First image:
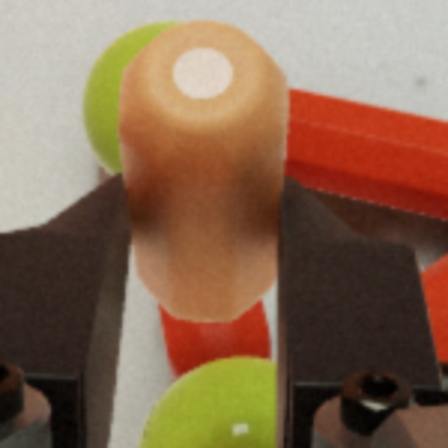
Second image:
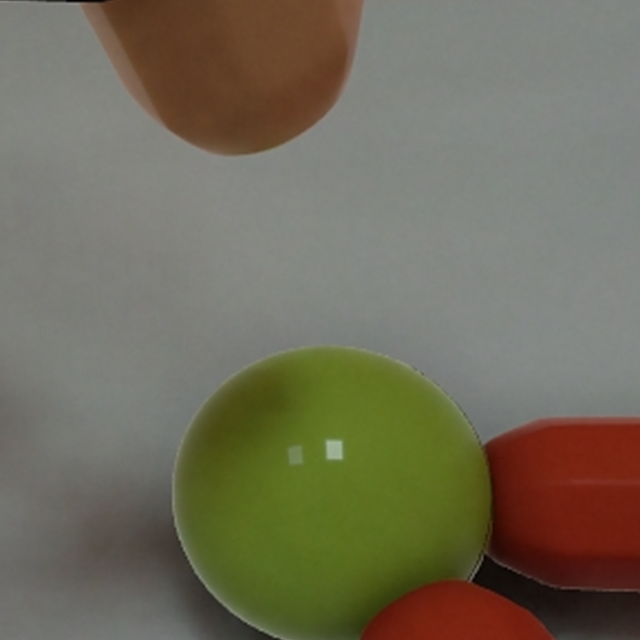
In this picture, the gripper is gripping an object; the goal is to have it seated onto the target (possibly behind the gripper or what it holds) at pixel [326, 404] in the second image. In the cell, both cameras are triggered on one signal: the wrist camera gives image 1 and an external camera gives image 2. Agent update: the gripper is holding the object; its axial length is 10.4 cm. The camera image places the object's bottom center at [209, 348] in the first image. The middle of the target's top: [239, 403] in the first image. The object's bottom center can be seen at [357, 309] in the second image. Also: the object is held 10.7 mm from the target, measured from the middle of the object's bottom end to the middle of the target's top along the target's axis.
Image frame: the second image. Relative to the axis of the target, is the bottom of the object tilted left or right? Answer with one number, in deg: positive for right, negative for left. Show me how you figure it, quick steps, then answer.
Bottom at [357, 309]
30 mm back along its center line: [252, 69]
If it were straight, that would be at [371, 42]
The difference has a component of 118.3 px left
At about 13.76 px/mm, that's 118.3 / 13.76 = 8.6 mm
Its top leans asin(8.6 / 30) = 17° that way, so its bottom points right
So: 17
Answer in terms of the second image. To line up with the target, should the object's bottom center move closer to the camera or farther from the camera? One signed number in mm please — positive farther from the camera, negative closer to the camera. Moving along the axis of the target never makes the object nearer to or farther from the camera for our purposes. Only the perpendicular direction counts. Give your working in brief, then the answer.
The second image: bottom at [357, 309], target at [326, 404]
The first image: bottom at [209, 348], target at [239, 403]
Let g be the gap along the axis, d the offset away from the second image's camera, and s the offset to the right in the second image
s ≈ 2.5 mm
In the second image it looks 9.3 mm out along the axis: 0.6 g + 0.8 d - 0.01 s = 9.3
In the first image it looks -3.7 mm across the axis (right is positive): -1.0 d - 0.05 s = -3.7
Solving: g = 10.8 mm, d = 3.6 mm
So: -3.6
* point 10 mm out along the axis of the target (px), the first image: [236, 362]
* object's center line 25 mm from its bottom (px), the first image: [207, 280]
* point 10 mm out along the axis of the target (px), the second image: [328, 342]
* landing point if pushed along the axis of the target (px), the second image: [353, 378]
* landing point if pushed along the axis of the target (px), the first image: [213, 392]
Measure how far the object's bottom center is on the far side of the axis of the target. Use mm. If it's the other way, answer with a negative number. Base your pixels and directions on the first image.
2.4
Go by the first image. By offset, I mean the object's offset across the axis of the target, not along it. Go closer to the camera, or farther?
Closer.
